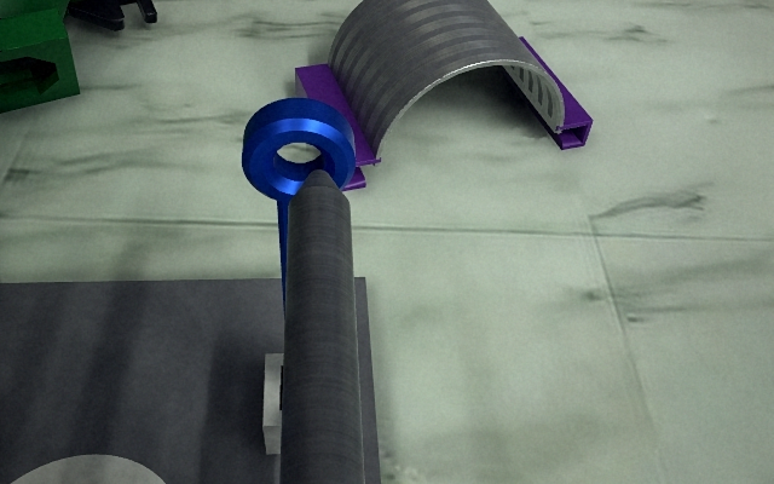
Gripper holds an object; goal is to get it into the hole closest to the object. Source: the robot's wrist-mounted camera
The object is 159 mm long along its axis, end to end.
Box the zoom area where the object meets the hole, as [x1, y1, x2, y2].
[60, 0, 520, 460]
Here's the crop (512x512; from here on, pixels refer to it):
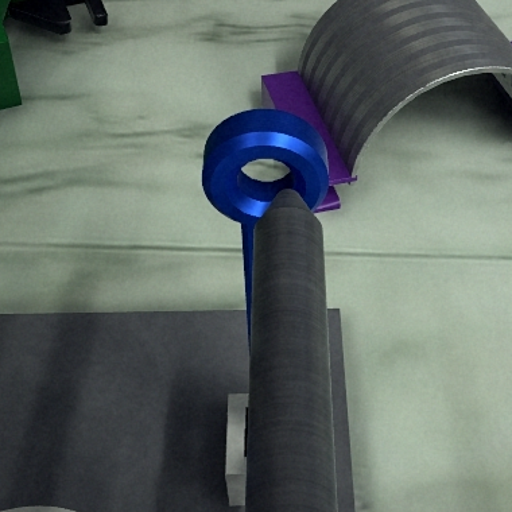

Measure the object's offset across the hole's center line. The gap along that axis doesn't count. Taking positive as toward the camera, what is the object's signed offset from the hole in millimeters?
+20 mm

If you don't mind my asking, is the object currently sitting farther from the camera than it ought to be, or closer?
closer

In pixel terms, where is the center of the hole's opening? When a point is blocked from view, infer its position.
(265, 188)

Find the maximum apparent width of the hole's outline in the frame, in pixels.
75 px

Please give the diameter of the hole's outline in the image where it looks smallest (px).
55 px

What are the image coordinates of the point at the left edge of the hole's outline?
(227, 188)

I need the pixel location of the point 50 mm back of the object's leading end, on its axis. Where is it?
(290, 437)

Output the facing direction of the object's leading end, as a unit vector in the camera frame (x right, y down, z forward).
[-0.07, -0.73, 0.68]

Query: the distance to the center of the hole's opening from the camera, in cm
17.8 cm

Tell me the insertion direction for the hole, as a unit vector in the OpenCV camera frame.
[-0.08, -0.74, 0.67]

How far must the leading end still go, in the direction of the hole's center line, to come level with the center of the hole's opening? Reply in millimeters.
25 mm

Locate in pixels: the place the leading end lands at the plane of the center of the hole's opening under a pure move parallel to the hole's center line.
(286, 114)

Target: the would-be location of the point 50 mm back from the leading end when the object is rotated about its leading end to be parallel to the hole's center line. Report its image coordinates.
(293, 438)
